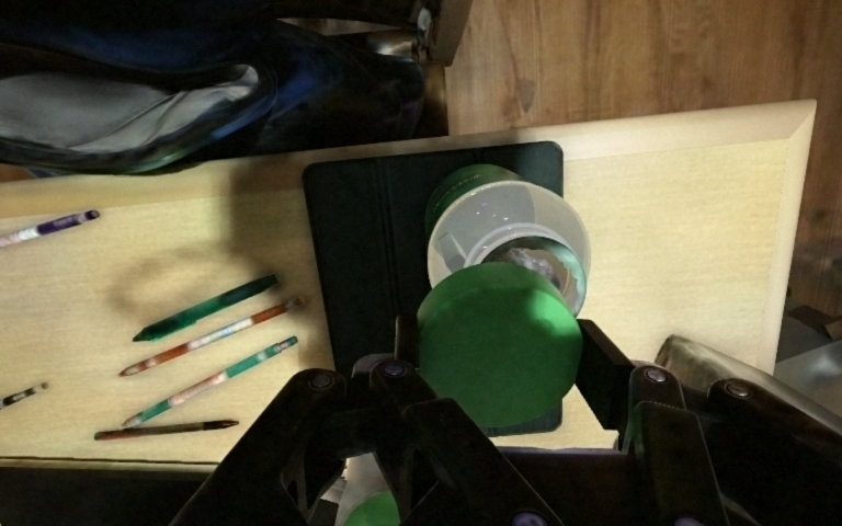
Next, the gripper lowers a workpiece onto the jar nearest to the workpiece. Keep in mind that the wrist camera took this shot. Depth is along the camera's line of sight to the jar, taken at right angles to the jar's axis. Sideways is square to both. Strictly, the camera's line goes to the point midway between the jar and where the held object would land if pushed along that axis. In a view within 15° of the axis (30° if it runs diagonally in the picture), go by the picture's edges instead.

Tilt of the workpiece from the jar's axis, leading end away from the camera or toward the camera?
toward
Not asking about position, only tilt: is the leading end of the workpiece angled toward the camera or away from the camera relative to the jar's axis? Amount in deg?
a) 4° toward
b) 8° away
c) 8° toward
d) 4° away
a
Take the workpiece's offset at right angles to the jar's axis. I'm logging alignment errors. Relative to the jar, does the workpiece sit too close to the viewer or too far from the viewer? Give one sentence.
It sits too far from the viewer.
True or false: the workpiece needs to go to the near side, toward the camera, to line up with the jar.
True
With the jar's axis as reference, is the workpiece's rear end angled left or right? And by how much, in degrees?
left, 2°
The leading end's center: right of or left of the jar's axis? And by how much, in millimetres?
left, 20.7 mm
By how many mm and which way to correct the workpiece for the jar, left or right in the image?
20.7 mm right
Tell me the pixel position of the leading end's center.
x=491, y=334
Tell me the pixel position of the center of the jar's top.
x=528, y=293
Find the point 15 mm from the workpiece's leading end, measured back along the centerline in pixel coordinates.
x=497, y=356
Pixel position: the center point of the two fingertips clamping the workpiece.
x=492, y=332
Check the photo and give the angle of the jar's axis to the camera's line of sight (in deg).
26°
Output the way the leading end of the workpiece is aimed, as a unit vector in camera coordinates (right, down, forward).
[-0.01, -0.38, 0.93]
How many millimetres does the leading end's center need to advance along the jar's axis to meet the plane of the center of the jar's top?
16.5 mm
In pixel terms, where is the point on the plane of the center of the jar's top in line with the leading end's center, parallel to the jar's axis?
x=484, y=316
